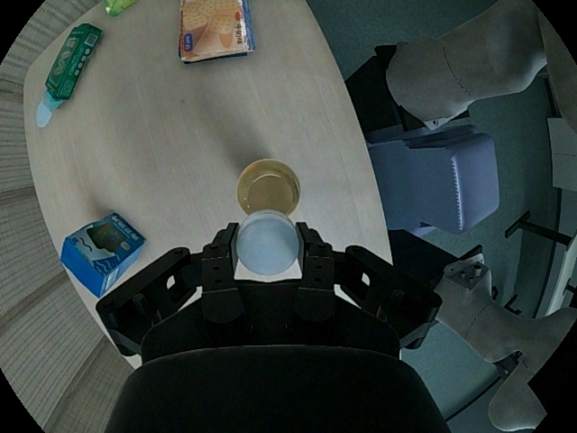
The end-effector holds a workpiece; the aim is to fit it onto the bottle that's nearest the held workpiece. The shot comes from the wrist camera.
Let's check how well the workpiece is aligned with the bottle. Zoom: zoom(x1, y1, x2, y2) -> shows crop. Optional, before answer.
zoom(180, 160, 370, 350)
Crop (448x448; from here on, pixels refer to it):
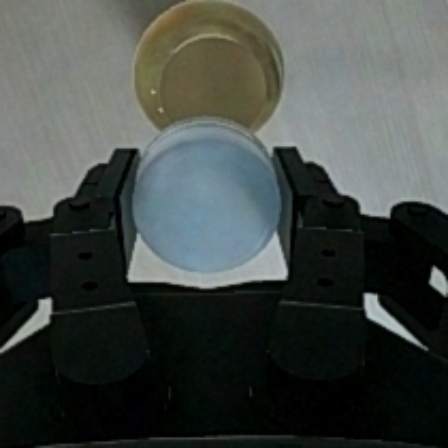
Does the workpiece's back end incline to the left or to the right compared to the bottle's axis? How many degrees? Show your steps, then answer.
Leading end at (206, 182)
20 mm back along its center line: (206, 212)
If it were straight, that would be at (208, 206)
The difference has a component of 1.5 px to the left
At about 3.84 px/mm, that's 1.5 / 3.84 = 0.4 mm
Its back end leans asin(0.4 / 20) = 1° that way, so its leading end points to the right
Final answer: left, 1 degree
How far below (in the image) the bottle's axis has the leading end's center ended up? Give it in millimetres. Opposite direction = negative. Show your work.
Leading end at (206, 182), bottle at (212, 90)
Gap along the axis ≈ 23.6 mm
Pushed straight on, it lands at (204, 161)
Its miss has a component of 70.7 px toward the bottom of the picture
Scale that way ≈ 2.93 px/mm
Offset = 70.7 / 2.93 = 24.1 mm
Final answer: 24.1
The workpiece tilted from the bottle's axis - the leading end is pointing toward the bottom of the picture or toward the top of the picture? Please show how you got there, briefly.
Leading end at (206, 182)
20 mm back along its center line: (206, 212)
If it were straight, that would be at (208, 206)
The difference has a component of 5.8 px toward the bottom of the picture
At about 3.56 px/mm, that's 5.8 / 3.56 = 1.6 mm
Its back end leans asin(1.6 / 20) = 5° that way, so its leading end points toward the top of the picture
Final answer: up
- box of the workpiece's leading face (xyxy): [136, 115, 275, 243]
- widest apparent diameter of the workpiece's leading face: 138 px
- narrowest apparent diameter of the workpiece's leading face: 126 px
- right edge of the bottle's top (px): (266, 89)
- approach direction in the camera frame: [-0.12, -0.22, 0.97]
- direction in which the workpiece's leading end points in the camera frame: [-0.10, -0.30, 0.95]
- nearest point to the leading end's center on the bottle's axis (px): (216, 101)
